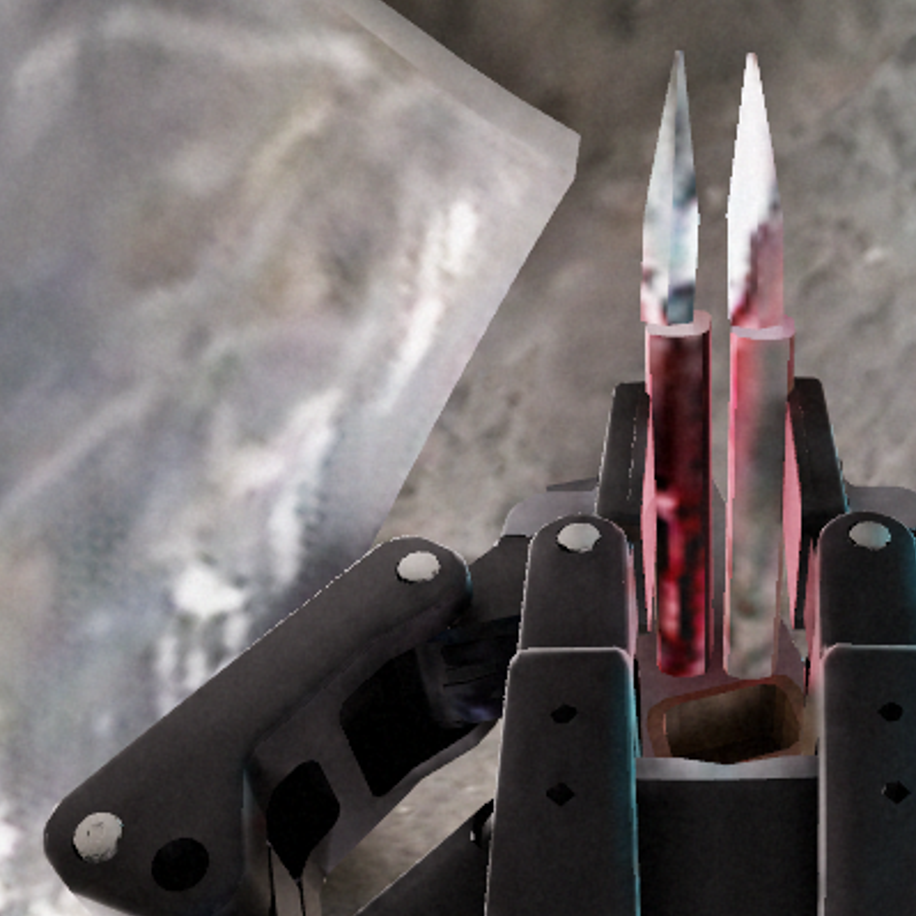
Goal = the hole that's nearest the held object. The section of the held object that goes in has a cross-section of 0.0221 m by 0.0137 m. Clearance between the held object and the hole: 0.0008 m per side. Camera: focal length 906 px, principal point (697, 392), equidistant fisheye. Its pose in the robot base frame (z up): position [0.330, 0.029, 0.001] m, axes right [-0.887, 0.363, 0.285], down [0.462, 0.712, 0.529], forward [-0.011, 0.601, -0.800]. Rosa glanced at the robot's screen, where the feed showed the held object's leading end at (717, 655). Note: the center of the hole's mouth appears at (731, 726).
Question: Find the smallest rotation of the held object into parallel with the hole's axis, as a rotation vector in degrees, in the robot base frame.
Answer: [-11, 4, 4]
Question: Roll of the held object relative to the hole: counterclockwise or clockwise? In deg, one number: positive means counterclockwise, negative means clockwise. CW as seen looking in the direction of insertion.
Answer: -18
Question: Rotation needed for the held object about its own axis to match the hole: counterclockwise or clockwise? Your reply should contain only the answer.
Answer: counterclockwise
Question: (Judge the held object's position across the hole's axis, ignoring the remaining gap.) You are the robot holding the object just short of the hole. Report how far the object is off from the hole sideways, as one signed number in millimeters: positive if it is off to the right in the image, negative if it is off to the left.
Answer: -3 mm
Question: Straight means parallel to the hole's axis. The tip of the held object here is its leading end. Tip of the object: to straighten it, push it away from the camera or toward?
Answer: Away
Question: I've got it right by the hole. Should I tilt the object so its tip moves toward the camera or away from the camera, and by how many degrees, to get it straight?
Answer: Tip away from the camera, 12°
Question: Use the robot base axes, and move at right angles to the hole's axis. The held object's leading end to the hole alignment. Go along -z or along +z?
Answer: +z
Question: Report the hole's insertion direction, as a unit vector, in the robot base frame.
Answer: [0.37, 0.93, 0.00]
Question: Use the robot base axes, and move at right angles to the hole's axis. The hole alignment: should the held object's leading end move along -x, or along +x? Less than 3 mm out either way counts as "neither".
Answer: neither
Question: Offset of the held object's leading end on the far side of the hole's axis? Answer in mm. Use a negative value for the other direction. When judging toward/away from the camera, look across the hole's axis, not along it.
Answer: 14
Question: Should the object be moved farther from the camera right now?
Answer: No
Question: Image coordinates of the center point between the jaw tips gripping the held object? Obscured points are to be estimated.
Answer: (718, 429)
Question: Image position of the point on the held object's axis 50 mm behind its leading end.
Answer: (721, 404)
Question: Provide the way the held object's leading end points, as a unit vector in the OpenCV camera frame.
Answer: [0.00, 0.93, 0.37]
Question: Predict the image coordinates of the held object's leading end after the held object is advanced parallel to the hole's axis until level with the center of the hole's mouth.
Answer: (717, 665)
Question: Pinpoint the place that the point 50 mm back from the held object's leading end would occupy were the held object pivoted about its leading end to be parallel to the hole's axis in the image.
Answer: (720, 438)
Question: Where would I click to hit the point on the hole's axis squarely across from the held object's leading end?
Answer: (731, 716)
